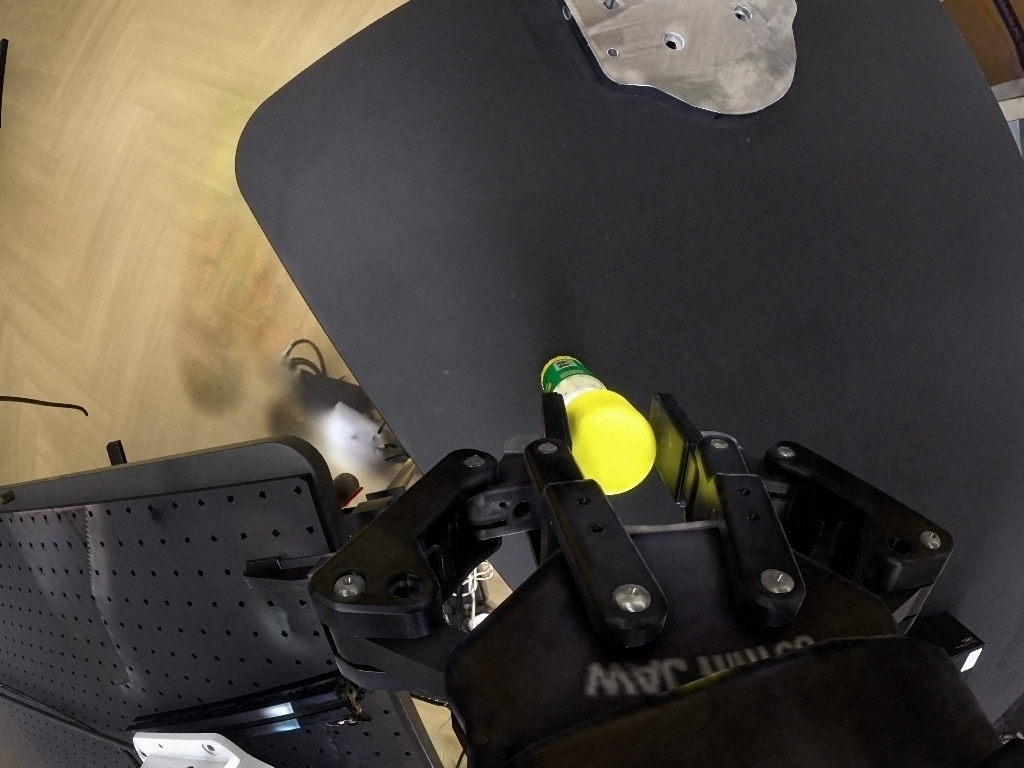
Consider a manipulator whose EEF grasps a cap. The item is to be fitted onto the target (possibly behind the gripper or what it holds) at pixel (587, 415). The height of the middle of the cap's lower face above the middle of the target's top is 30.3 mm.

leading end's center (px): (598, 429)
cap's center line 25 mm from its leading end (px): (610, 449)
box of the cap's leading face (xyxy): [557, 389, 637, 467]
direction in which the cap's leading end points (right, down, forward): [0.01, -0.17, 0.98]
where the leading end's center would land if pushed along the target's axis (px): (586, 411)
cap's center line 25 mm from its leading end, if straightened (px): (610, 448)
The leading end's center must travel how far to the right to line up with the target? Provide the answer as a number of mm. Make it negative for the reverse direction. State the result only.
0.5
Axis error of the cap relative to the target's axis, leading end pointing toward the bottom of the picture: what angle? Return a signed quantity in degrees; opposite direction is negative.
-1
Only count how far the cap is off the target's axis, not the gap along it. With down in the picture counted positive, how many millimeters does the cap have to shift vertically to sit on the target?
1.8 mm
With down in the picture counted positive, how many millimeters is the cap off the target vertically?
-1.8 mm
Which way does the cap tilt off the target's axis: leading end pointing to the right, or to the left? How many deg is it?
0°
